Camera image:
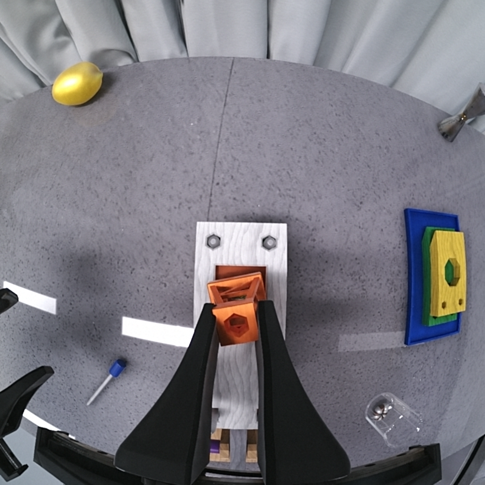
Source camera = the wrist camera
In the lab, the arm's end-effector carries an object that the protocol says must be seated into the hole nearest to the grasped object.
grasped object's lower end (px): x=239, y=301
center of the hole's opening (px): x=240, y=291
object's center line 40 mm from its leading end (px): x=236, y=324
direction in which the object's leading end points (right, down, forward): [0.02, 0.01, 1.00]

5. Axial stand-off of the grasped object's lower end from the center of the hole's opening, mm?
Unclear when looking along the axis: probably 0 to 13 mm. A side view would help.
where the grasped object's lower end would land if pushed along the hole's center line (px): x=239, y=300

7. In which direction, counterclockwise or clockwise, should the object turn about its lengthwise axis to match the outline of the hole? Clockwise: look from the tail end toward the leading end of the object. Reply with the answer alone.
clockwise

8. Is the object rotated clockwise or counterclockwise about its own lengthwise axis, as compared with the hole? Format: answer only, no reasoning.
counterclockwise

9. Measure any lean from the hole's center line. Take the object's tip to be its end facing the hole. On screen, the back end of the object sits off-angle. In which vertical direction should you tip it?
Up

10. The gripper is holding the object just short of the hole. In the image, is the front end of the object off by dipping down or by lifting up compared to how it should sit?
up

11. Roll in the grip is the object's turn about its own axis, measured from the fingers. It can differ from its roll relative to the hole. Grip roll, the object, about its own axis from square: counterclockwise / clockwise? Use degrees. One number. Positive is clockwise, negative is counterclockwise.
-12

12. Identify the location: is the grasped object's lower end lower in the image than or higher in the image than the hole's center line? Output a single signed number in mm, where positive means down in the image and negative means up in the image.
+6

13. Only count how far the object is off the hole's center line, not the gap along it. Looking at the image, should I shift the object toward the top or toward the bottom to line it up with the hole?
Shift it toward the top of the image.

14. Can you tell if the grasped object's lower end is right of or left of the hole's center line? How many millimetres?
0 mm
